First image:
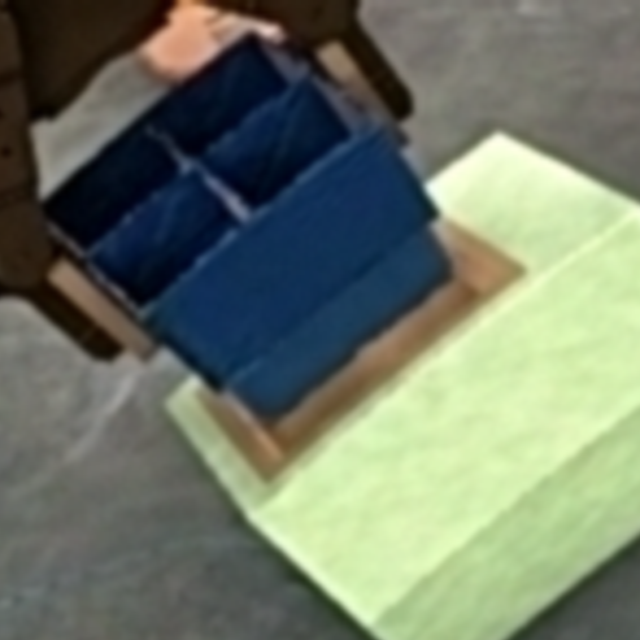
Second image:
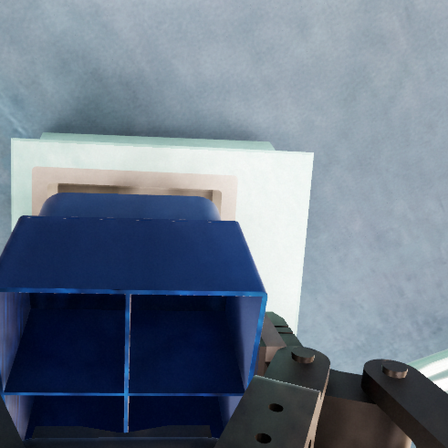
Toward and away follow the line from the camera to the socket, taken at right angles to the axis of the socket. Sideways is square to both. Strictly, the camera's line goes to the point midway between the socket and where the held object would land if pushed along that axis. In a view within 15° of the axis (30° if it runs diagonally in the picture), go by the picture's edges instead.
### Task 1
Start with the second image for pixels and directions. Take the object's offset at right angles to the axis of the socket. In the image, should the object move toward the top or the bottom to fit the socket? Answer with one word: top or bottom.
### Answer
bottom

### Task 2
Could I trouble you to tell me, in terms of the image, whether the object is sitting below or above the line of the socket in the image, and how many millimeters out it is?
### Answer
Above, 3 mm

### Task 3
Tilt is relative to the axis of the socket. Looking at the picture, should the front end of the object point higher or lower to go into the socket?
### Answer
lower
